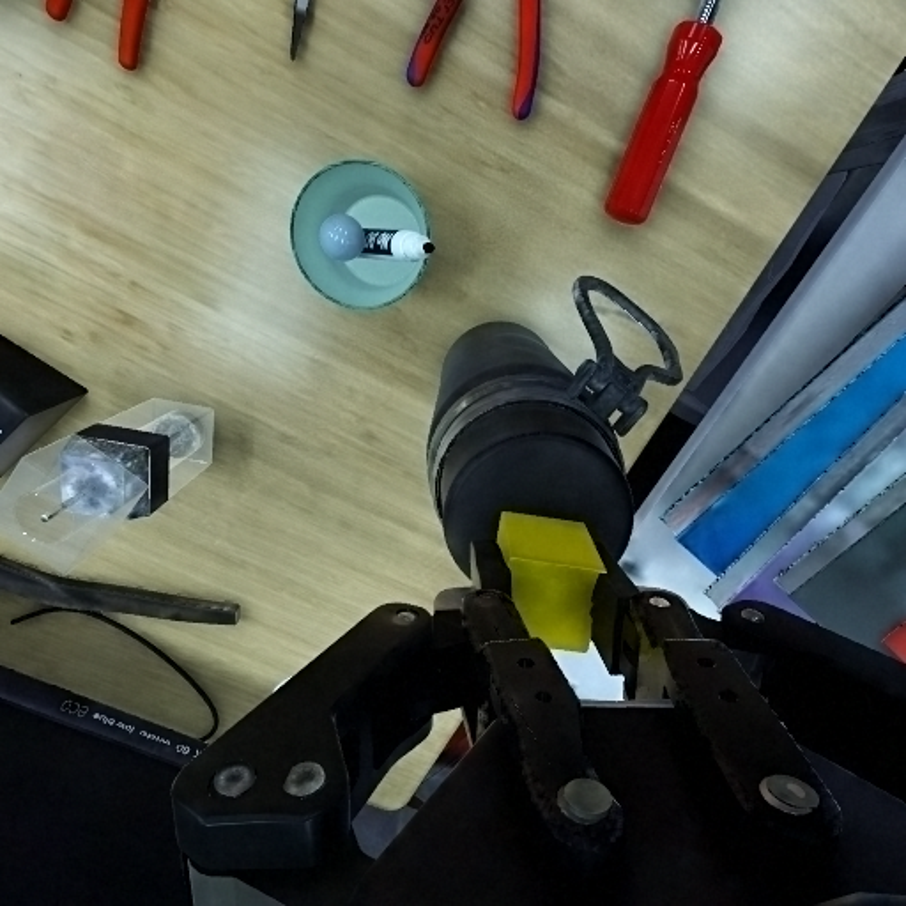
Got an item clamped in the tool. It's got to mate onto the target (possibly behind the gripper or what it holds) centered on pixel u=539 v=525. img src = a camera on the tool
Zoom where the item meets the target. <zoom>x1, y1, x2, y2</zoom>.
<zoom>380, 300, 710, 630</zoom>
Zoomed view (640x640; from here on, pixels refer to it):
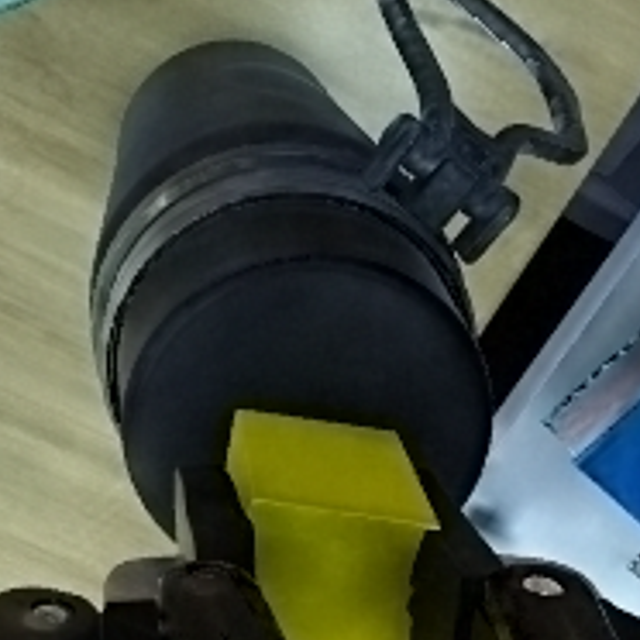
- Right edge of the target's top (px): [489, 391]
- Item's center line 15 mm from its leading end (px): [314, 542]

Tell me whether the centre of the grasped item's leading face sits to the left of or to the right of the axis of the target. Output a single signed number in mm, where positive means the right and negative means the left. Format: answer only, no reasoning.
-3.4

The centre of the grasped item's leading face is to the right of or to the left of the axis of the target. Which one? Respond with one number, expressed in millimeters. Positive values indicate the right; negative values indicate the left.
-3.4
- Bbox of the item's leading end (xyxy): [209, 406, 398, 571]
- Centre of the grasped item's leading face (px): [302, 491]

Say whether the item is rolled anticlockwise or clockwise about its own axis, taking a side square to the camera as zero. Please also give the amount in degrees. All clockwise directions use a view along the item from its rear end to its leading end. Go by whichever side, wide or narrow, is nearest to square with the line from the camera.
22° clockwise

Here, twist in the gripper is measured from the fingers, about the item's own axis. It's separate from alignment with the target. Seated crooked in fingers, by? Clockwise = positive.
+6°

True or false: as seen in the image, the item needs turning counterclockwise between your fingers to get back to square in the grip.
True

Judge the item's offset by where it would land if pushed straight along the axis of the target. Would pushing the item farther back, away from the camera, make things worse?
Yes

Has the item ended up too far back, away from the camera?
Yes
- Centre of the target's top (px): [308, 436]
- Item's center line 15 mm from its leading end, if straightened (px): [314, 541]
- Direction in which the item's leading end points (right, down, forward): [0.02, -0.34, 0.94]
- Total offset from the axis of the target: 5.4 mm
